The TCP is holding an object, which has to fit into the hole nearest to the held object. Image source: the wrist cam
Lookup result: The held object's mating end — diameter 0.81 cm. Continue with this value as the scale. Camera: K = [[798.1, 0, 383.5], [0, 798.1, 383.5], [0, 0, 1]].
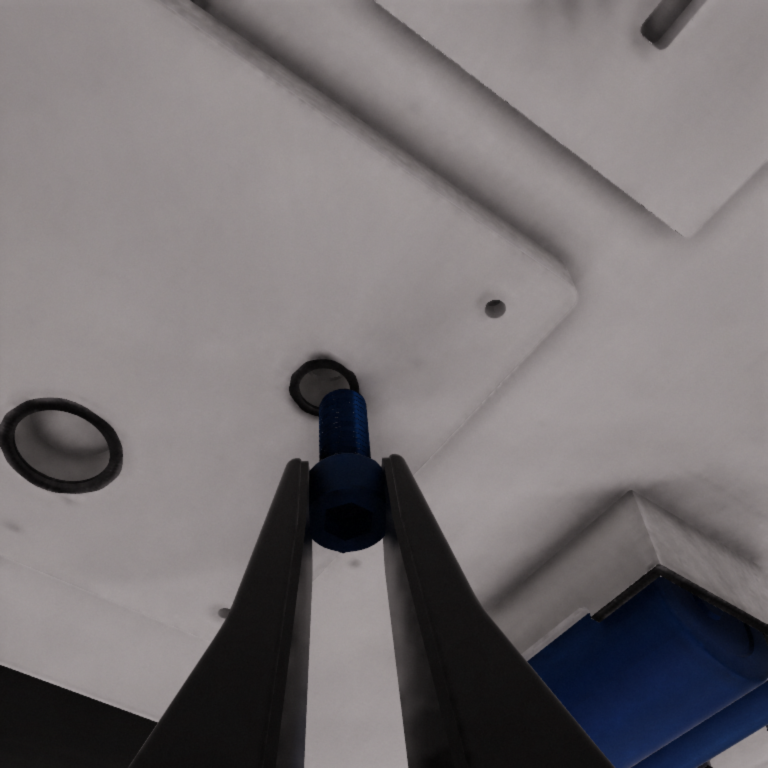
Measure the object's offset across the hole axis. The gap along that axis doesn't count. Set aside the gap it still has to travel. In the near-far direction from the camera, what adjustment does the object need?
Move it nearer the camera.
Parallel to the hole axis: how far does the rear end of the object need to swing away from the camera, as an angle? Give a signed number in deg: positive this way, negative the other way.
0
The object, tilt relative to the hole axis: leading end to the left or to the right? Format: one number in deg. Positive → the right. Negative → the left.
-4
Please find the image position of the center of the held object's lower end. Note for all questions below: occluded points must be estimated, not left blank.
[342, 406]
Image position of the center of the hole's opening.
[324, 389]
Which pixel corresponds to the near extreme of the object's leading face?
[344, 386]
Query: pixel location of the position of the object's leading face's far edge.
[340, 425]
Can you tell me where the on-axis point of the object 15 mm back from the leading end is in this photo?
[345, 462]
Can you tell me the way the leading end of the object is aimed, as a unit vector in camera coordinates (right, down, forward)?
[-0.07, -0.56, 0.82]
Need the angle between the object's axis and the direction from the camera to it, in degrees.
36
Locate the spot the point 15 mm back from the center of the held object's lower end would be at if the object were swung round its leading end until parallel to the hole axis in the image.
[338, 462]
